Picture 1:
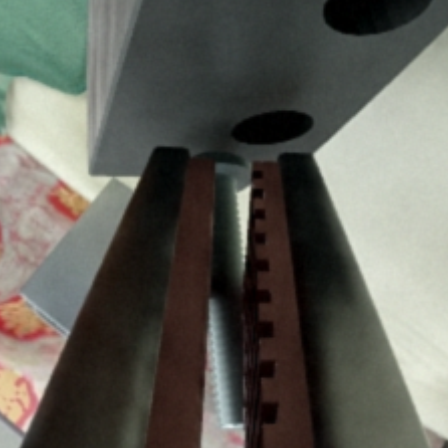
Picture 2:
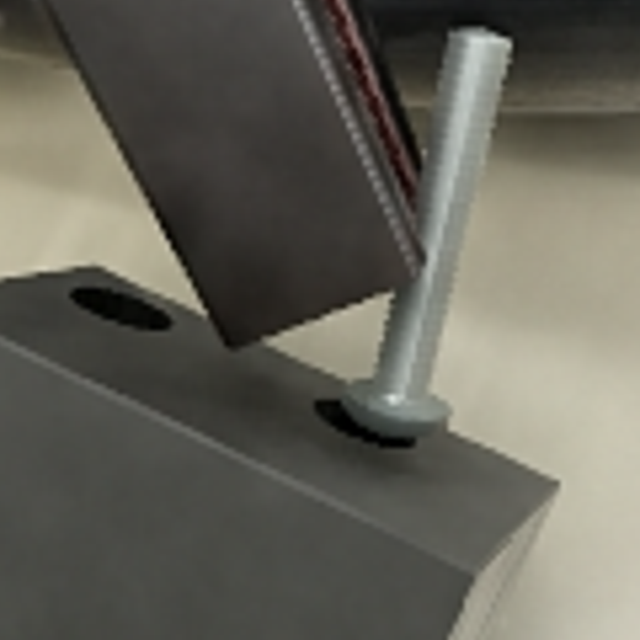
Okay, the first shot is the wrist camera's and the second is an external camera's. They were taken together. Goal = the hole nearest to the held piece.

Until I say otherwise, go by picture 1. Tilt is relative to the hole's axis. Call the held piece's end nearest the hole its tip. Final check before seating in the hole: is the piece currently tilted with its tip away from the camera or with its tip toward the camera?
It is tilted with its tip 7° away from the camera.

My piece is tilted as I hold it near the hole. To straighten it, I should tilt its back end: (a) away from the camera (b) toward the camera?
a

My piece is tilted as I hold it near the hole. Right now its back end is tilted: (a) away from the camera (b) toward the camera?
b

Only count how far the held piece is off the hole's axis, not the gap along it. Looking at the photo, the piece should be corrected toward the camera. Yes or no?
Yes

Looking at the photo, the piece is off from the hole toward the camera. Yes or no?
No

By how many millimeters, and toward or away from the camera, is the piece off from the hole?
2 mm away from the camera.

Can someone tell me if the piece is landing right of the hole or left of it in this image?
It's landing left of it.

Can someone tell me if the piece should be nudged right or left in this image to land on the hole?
It should be nudged right.
